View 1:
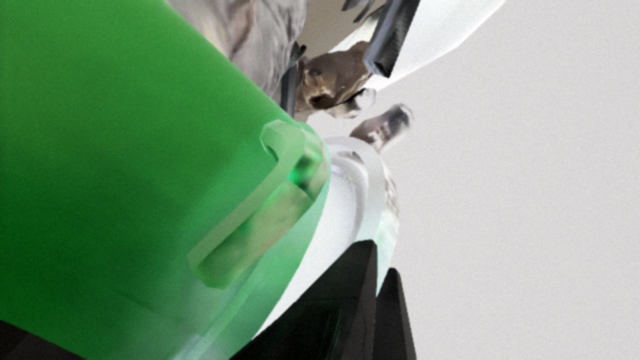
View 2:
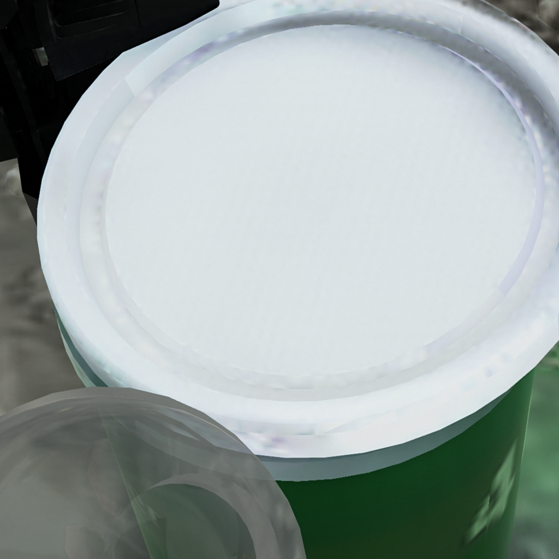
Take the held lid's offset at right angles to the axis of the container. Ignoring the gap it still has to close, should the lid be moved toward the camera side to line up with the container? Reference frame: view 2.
Yes
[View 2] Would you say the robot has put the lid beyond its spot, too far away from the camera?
Yes
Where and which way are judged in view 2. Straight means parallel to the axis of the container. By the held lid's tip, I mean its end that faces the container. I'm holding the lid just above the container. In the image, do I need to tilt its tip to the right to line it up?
No
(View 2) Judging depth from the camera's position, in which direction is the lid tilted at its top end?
Toward the camera's position
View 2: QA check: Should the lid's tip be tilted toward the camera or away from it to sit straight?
The tip should be tilted 4° toward the camera.
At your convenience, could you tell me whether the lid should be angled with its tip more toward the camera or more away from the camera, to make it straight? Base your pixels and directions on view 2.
Toward
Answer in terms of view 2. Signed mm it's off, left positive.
-9 mm
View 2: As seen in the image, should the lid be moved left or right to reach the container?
Left
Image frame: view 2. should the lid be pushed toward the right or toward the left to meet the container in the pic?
toward the left
